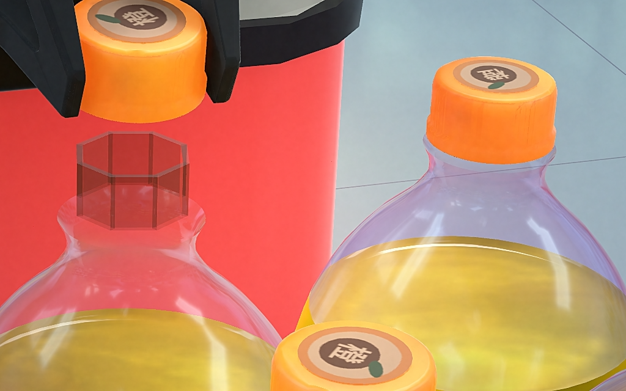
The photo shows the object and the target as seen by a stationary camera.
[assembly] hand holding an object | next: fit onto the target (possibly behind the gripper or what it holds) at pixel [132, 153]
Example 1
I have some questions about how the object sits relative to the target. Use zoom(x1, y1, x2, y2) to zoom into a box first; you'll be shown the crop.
zoom(0, 0, 280, 280)
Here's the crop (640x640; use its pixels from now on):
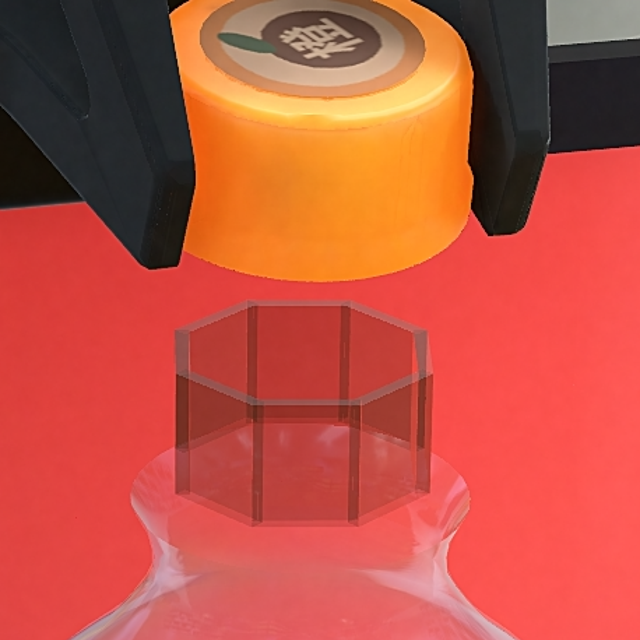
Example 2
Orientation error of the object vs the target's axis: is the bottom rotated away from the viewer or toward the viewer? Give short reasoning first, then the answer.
Bottom at (303,195)
10 mm back along its center line: (309,102)
If it were straight, that would be at (305,96)
The difference has a component of 5.0 px toward the viewer
At about 3.94 px/mm, that's 5.0 / 3.94 = 1.3 mm
Its tail end leans asin(1.3 / 10) = 7° that way, so its bottom points away from the viewer
Answer: Away
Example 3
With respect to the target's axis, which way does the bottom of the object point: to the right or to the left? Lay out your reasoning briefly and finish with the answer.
Bottom at (303,195)
10 mm back along its center line: (309,102)
If it were straight, that would be at (305,96)
The difference has a component of 3.9 px to the right
At about 10.73 px/mm, that's 3.9 / 10.73 = 0.4 mm
Its tail end leans asin(0.4 / 10) = 2° that way, so its bottom points to the left
Answer: Left
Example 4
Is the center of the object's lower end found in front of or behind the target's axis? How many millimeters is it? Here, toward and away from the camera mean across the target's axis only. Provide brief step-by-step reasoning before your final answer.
Bottom at (303,195), target at (303,351)
Gap along the axis ≈ 16.0 mm
Pushed straight on, it lands at (301,349)
Its miss has a component of 2.4 px away from the viewer
Scale that way ≈ 4.33 px/mm
Offset = 2.4 / 4.33 = 0.6 mm
Answer: 0.6 mm behind
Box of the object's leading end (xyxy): [136, 113, 470, 281]
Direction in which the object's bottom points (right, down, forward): [-0.09, 0.84, 0.54]
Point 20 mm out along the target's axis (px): (306,158)
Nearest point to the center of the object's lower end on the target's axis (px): (305,197)
